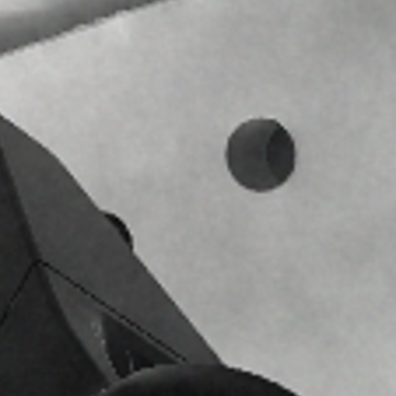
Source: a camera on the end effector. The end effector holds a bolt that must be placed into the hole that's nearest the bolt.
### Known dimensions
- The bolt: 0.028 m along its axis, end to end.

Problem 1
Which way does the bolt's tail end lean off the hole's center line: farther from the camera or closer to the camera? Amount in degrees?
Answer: Hard to tell from this view: somewhere between 15.0 deg closer and 20.0 deg farther. A closer look or another angle would help.
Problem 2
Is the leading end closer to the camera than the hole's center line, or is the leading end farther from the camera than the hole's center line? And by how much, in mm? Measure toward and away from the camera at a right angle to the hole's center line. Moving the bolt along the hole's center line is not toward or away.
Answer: farther, 6.4 mm
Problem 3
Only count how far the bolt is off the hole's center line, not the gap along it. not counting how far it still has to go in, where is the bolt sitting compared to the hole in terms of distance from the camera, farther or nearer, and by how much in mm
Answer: farther, 6.4 mm
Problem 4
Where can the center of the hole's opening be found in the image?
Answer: (260, 154)
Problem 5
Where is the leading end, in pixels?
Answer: (100, 247)
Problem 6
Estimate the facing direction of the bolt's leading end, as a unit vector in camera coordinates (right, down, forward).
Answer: [0.50, 0.09, 0.86]
